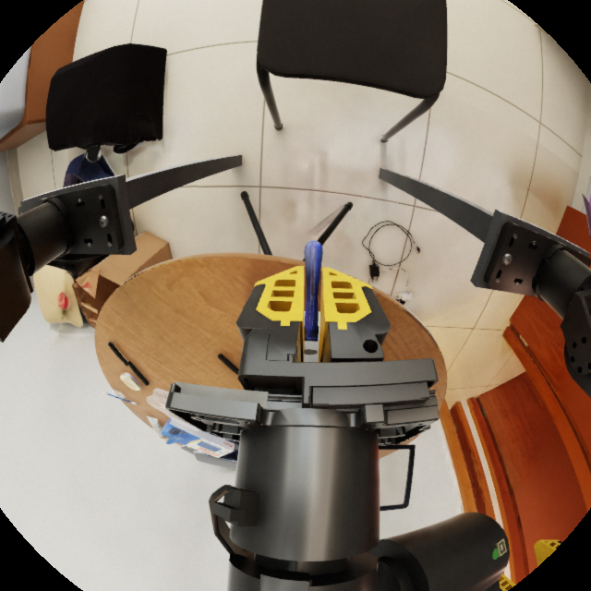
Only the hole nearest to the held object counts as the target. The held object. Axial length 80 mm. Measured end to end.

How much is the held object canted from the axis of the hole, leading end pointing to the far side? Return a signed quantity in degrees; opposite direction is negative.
2

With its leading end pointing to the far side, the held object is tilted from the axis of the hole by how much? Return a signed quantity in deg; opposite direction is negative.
2

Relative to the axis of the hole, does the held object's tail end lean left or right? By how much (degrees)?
0°

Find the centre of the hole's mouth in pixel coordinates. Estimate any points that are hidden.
(309, 352)

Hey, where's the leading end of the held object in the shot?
(310, 339)

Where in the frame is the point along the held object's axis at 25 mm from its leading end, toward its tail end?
(311, 314)

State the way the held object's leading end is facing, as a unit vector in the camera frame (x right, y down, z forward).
[0.01, 0.81, 0.58]

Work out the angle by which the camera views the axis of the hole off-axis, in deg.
44

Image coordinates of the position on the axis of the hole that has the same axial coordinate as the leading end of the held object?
(309, 339)

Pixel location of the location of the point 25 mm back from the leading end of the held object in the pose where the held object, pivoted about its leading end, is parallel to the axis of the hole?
(311, 314)

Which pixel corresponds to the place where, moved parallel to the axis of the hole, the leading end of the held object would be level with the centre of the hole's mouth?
(310, 352)
